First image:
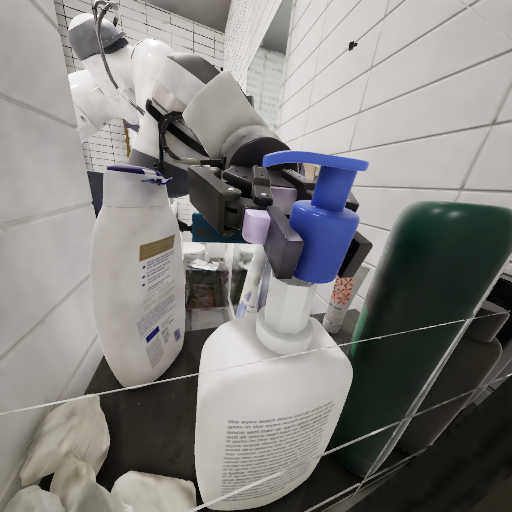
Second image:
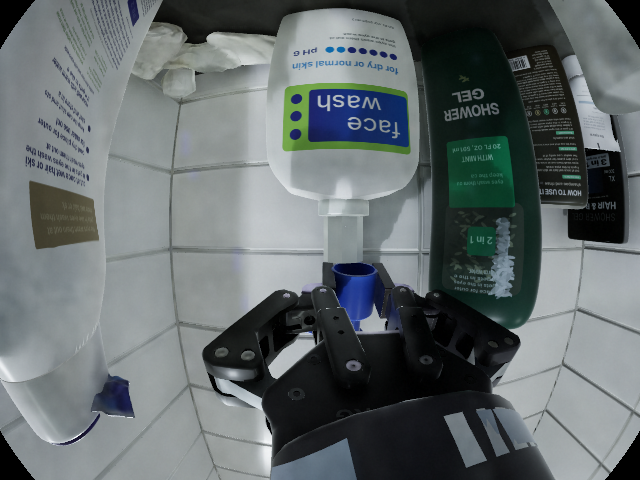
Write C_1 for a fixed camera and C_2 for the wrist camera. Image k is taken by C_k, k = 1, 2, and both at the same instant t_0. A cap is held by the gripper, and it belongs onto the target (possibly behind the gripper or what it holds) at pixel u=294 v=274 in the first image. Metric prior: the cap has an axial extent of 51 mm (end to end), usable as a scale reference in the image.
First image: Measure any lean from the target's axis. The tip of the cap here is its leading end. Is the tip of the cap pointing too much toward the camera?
No
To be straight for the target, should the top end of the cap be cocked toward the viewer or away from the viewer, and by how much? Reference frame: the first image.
Away from the viewer, 9°
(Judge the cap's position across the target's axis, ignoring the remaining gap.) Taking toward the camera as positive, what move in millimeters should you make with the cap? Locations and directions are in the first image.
4.9 mm
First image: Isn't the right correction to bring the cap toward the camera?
Yes
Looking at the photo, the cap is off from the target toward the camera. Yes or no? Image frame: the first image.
No
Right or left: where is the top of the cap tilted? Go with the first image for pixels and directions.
right
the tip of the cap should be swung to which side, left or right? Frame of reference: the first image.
right
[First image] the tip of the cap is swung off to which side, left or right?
left
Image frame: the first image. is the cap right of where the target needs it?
yes
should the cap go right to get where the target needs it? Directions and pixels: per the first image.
no
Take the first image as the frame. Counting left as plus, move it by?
5.6 mm
